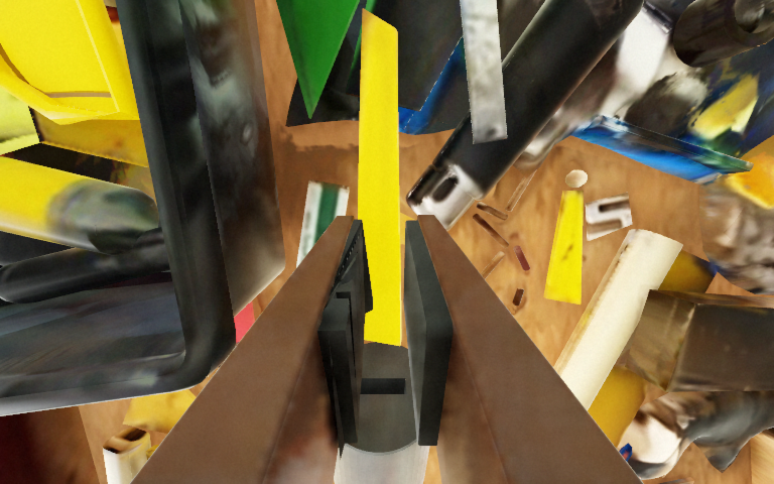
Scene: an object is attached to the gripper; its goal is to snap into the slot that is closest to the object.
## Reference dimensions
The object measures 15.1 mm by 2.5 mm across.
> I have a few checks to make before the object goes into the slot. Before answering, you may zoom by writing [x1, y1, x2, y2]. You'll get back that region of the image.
[250, 160, 540, 450]
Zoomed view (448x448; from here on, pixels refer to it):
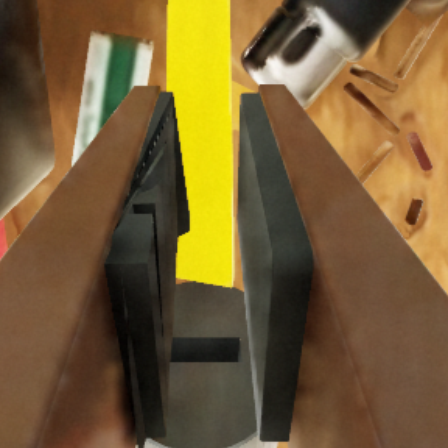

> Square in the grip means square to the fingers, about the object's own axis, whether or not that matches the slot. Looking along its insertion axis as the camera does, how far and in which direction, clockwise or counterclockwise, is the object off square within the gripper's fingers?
It's 11° clockwise off square in the fingers.

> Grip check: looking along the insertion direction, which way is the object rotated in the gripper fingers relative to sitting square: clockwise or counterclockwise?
Clockwise
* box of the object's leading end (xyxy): [163, 267, 233, 287]
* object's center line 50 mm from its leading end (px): [200, 47]

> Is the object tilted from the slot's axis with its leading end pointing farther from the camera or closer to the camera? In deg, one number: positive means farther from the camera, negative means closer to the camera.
-1

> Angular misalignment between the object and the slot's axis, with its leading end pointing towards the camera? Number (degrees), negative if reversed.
1
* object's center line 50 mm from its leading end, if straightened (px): [198, 48]

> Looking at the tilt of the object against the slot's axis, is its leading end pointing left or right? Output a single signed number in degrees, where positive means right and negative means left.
0
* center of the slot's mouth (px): [200, 349]
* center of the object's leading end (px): [198, 277]

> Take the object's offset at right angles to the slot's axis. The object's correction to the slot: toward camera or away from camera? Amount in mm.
Toward camera, 4.3 mm.

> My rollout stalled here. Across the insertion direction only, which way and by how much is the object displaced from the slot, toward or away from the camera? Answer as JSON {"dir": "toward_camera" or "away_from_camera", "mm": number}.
{"dir": "away_from_camera", "mm": 4.3}
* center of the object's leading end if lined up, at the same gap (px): [200, 293]
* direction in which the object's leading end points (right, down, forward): [-0.02, 0.90, 0.43]

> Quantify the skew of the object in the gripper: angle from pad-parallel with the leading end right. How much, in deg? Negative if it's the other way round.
-2
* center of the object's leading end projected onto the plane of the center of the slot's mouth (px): [198, 331]
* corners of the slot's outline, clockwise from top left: [161, 337], [239, 337], [241, 361], [158, 362]

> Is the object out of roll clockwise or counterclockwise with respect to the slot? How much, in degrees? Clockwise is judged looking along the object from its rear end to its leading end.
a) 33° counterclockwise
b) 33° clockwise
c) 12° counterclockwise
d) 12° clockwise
d

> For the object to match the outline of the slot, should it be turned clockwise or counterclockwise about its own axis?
counterclockwise
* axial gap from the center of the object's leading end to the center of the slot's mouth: 17.7 mm
